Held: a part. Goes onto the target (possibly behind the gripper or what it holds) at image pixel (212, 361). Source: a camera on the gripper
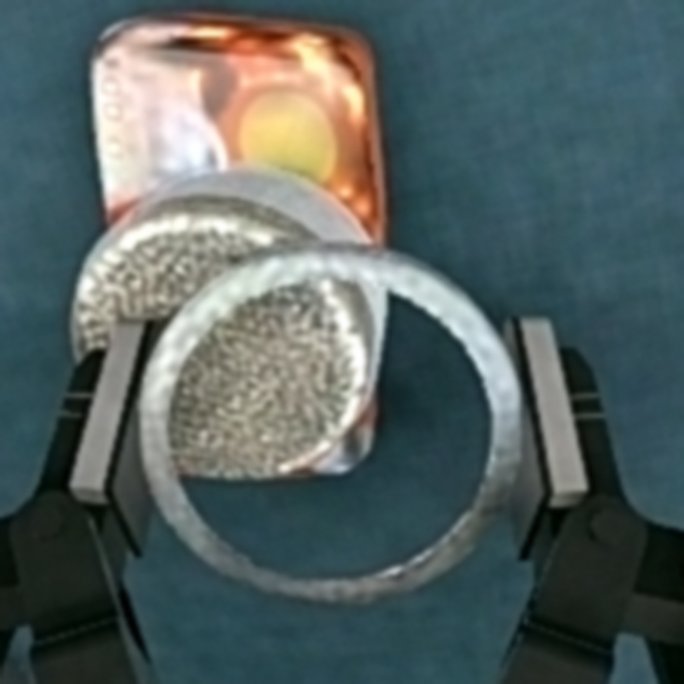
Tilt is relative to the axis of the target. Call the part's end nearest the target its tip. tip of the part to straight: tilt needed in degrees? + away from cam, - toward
-16.4°
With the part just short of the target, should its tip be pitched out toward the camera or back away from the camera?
Out toward the camera
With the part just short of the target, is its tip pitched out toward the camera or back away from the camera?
Back away from the camera
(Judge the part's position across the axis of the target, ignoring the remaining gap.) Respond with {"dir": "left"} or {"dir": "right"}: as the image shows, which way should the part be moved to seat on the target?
{"dir": "left"}
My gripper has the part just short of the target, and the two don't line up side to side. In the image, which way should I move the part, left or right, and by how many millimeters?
Left, 23 mm
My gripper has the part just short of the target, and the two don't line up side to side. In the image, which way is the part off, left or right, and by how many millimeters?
Right, 23 mm
